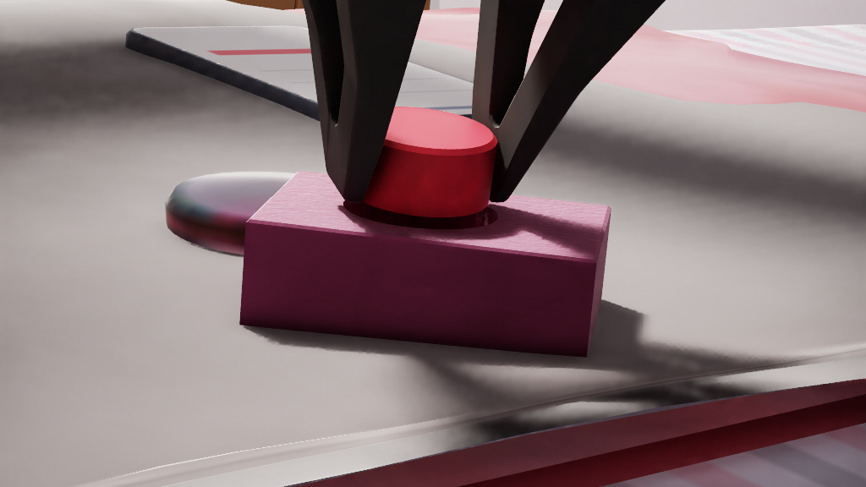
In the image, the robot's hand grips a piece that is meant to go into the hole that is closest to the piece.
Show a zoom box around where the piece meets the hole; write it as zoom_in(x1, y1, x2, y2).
zoom_in(290, 20, 580, 310)
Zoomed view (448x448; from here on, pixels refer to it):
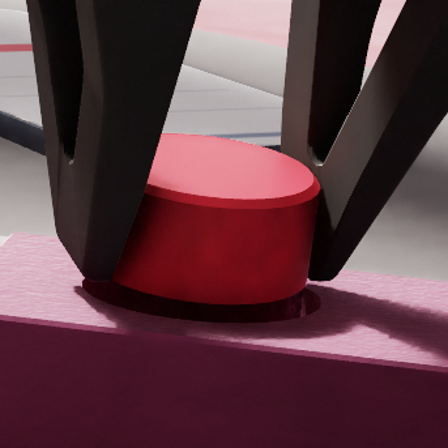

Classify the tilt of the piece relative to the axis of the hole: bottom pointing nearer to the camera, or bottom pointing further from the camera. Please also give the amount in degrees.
5° further

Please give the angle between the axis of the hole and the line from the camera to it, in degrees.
77

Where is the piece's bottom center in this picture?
(195, 265)

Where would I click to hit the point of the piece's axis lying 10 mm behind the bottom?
(204, 194)

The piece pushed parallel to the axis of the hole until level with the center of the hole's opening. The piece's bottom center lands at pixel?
(193, 289)

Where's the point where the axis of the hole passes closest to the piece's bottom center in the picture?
(204, 268)

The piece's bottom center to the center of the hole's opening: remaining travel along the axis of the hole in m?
0.003 m

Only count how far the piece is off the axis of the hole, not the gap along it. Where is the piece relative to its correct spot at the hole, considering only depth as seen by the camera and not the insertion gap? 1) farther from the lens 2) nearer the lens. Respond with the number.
1

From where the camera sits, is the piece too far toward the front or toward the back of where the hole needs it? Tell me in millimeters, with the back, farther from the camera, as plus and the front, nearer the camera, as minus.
+1 mm

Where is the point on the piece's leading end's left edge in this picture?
(83, 251)

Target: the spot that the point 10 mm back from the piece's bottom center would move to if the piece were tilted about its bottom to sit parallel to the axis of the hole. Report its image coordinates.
(201, 192)

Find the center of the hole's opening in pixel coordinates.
(201, 292)

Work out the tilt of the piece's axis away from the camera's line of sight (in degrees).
72
